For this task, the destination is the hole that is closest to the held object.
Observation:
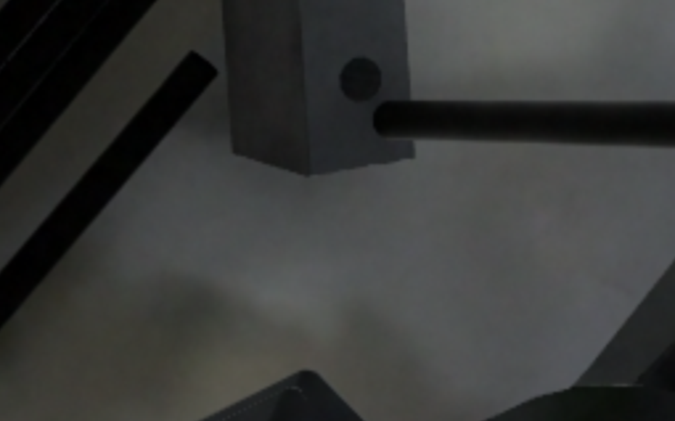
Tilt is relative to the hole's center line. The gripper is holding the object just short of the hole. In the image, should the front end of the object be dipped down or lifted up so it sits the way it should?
up
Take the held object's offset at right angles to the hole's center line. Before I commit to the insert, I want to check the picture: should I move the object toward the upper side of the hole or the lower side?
Move it toward the upper side in the picture.
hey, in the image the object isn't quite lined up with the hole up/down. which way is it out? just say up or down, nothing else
down
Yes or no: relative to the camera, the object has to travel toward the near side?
Yes
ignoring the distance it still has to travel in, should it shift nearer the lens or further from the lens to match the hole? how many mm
nearer the lens, 4.4 mm
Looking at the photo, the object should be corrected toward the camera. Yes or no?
Yes
